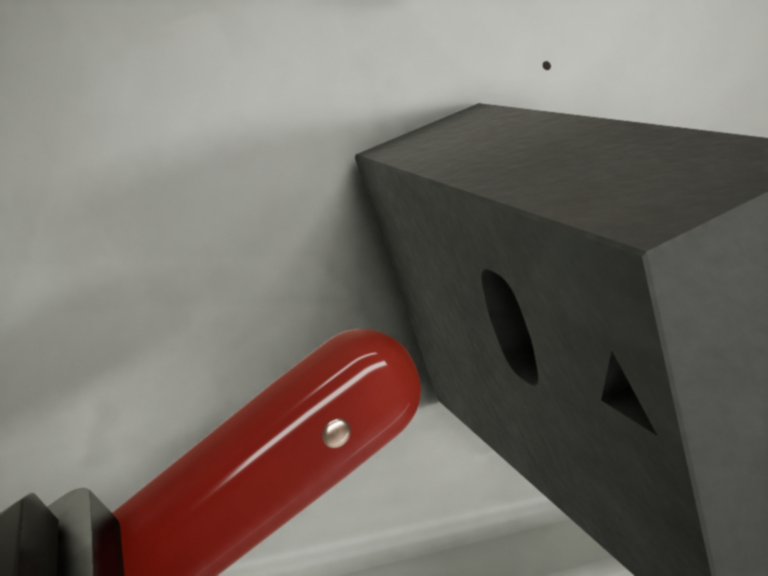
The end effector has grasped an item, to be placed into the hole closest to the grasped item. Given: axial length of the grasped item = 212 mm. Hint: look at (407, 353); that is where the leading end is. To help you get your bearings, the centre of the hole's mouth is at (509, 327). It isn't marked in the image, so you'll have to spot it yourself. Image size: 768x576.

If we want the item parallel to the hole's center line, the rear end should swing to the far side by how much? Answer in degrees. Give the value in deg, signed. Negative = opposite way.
1

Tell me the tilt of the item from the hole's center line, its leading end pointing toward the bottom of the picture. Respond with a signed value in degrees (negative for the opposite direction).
-12

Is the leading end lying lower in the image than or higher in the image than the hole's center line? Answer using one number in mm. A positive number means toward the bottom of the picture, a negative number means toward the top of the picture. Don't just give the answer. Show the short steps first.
Leading end at (407, 353), hole at (509, 327)
Gap along the axis ≈ 18.9 mm
Pushed straight in, it lands at (509, 303)
Its miss has a component of 21.5 px toward the top of the picture
Scale that way ≈ 6.09 px/mm
Offset = 21.5 / 6.09 = 3.5 mm
So: -3.5

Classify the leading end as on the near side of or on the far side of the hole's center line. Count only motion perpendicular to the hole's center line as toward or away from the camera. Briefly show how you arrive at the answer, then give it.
Leading end at (407, 353), hole at (509, 327)
Gap along the axis ≈ 18.9 mm
Pushed straight in, it lands at (509, 303)
Its miss has a component of 10.6 px to the near side
Scale that way ≈ 2.14 px/mm
Offset = 10.6 / 2.14 = 5.0 mm
So: Near side
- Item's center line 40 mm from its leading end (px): (195, 519)
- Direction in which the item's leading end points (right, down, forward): [0.77, -0.58, 0.26]
